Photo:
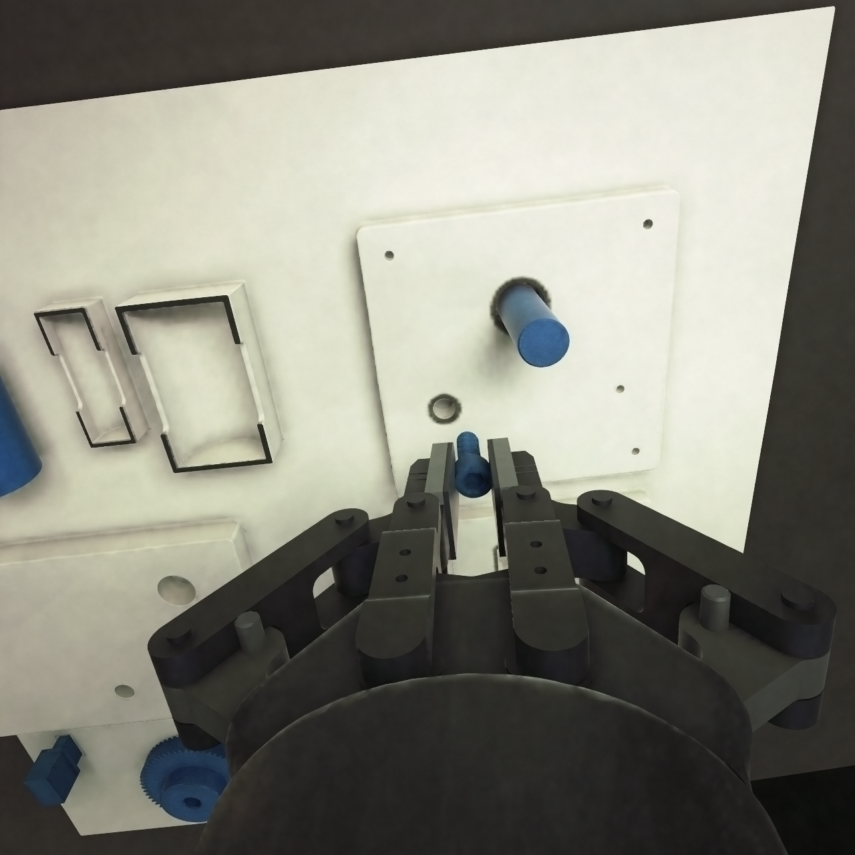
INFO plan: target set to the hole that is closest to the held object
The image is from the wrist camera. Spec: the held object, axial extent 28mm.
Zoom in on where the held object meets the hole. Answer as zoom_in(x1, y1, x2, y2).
zoom_in(390, 370, 530, 510)
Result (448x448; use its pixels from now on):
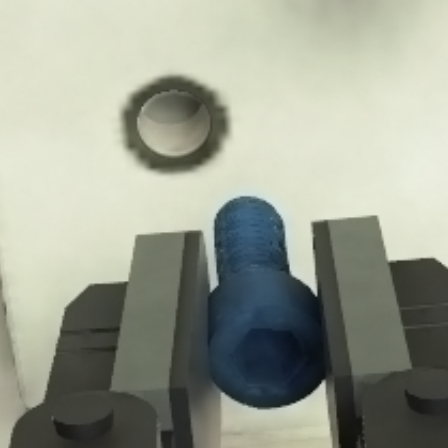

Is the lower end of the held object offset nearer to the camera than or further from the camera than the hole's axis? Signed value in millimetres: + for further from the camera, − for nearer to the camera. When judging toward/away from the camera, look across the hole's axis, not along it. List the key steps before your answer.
Leading end at x=248, y=226, hole at x=174, y=125
Gap along the axis ≈ 23.2 mm
Pushed straight in, it lands at x=230, y=137
Its miss has a component of 21.5 px further from the camera
Scale that way ≈ 7.31 px/mm
Offset = 21.5 / 7.31 = 2.9 mm
Answer: +2.9

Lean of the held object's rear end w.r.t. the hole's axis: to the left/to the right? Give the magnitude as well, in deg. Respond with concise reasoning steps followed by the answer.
Leading end at x=248, y=226
20 mm back along its center line: x=262, y=318
If it were straight, that would be at x=267, y=318
The difference has a component of 4.8 px to the left
At about 9.74 px/mm, that's 4.8 / 9.74 = 0.5 mm
Its rear end leans asin(0.5 / 20) = 1° that way, so its leading end points to the right
Answer: Left, 1 degree

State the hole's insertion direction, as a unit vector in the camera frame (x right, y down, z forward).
[-0.04, -0.45, 0.89]

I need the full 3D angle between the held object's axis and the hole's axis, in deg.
1 degree
